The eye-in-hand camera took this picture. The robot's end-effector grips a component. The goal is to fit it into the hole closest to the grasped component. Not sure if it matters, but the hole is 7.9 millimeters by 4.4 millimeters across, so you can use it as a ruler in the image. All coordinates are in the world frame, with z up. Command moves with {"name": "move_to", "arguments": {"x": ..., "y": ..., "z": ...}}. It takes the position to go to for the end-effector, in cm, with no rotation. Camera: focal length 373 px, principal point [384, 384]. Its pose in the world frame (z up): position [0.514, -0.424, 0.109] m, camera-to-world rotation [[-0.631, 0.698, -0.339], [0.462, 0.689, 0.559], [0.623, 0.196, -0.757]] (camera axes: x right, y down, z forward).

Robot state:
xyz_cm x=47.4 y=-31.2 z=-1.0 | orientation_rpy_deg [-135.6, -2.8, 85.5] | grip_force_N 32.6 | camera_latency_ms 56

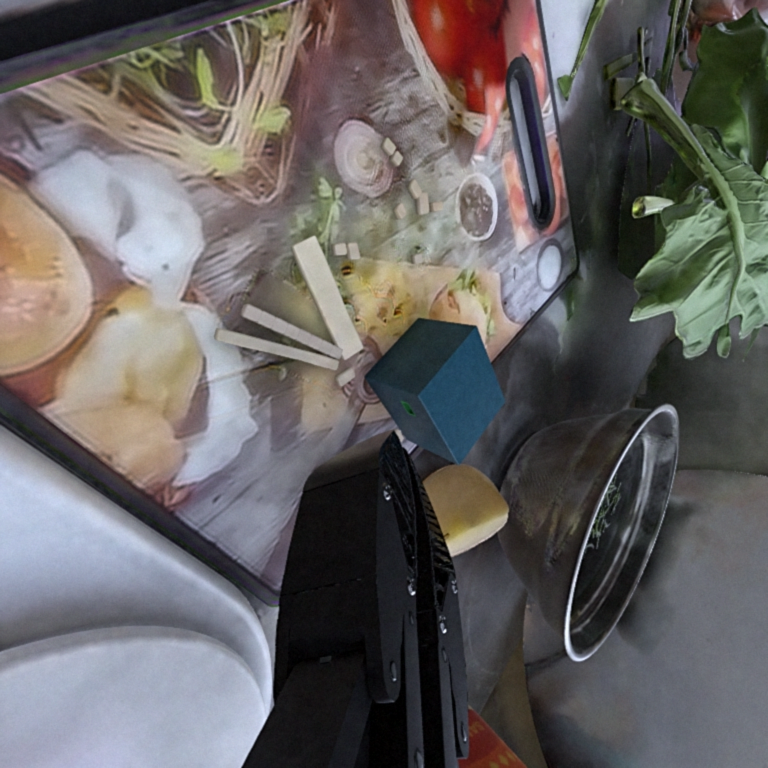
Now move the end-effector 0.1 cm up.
{"name": "move_to", "arguments": {"x": 47.4, "y": -31.2, "z": -0.9}}
